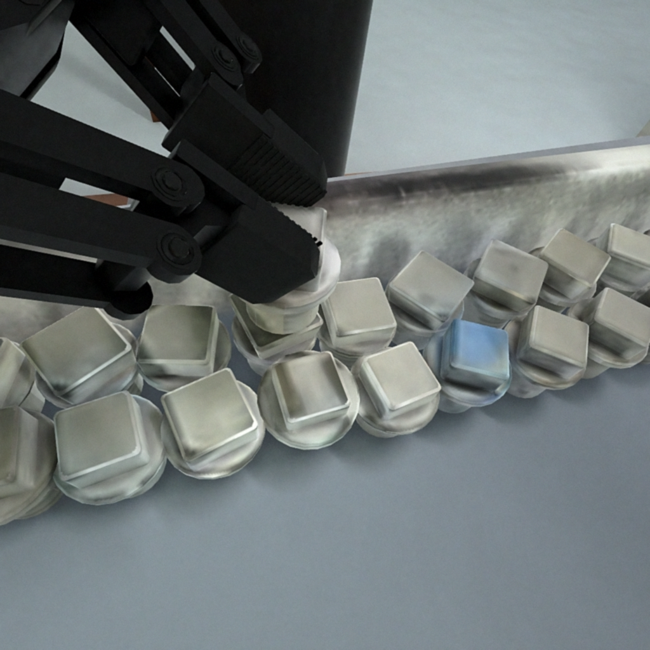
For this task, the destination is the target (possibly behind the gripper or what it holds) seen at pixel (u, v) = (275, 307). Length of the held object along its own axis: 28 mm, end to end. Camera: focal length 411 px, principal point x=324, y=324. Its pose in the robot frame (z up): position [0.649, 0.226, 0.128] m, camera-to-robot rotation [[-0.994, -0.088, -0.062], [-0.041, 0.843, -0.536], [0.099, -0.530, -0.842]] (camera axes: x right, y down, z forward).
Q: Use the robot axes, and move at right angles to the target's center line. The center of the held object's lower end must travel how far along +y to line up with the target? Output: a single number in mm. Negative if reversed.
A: -2.3

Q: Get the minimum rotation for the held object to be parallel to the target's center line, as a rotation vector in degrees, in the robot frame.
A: [0, 0, 0]

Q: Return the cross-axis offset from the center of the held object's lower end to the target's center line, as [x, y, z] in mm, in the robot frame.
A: [2.2, -2.3, 0.0]

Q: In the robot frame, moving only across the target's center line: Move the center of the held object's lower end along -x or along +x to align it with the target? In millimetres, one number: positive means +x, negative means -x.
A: 2.2

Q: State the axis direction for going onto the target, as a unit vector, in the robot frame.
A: [0.00, 0.00, -1.00]

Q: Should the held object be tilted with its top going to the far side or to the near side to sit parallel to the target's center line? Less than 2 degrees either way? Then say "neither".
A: neither

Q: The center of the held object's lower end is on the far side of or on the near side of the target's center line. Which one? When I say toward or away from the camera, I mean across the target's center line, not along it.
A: Near side

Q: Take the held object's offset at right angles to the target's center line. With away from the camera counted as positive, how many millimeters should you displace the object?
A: 2.5 mm

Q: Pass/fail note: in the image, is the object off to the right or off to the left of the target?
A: Off to the right

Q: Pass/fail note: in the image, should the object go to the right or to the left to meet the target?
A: To the left

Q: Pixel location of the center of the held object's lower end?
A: x=282, y=305

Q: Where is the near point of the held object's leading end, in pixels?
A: x=282, y=336

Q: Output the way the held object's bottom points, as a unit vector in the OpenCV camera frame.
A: [-0.10, 0.53, 0.84]

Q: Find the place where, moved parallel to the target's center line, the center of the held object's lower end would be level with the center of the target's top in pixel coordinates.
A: x=282, y=315
